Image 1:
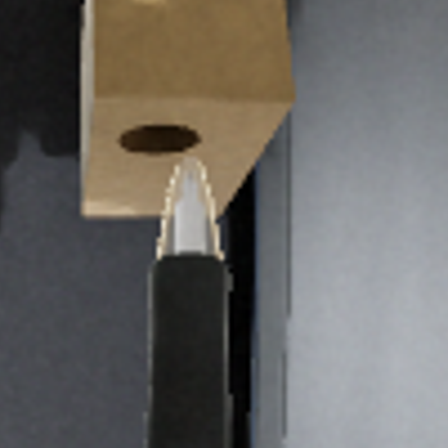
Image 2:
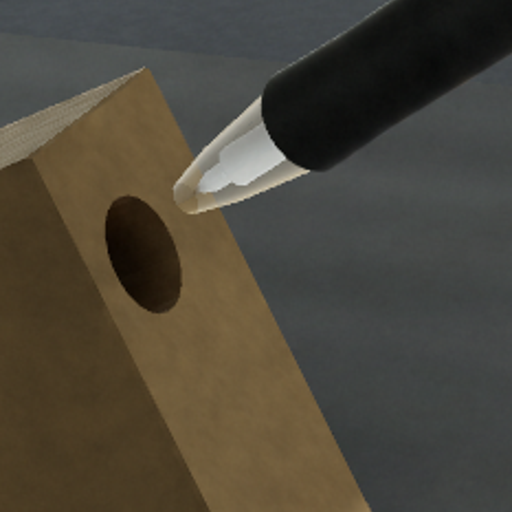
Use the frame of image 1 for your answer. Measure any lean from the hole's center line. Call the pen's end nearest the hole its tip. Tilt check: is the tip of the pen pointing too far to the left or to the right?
right
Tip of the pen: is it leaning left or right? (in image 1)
Right.
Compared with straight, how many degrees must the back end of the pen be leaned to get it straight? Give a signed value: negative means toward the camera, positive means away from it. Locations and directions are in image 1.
+10°
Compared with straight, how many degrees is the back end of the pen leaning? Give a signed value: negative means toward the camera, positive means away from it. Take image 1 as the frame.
-10°
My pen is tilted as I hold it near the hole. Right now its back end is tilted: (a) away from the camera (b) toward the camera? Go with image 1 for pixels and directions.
b
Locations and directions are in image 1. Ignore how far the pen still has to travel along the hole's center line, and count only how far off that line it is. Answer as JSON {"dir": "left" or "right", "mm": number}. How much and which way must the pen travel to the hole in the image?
{"dir": "left", "mm": 4}
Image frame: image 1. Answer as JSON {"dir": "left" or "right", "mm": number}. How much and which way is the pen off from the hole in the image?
{"dir": "right", "mm": 4}
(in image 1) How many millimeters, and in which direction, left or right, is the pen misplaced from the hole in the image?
4 mm, right
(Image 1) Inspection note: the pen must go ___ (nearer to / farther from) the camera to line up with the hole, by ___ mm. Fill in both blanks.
Farther from, 3 mm
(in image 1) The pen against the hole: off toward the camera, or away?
toward the camera
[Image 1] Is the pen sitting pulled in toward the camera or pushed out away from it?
Pulled in toward the camera, 3 mm.
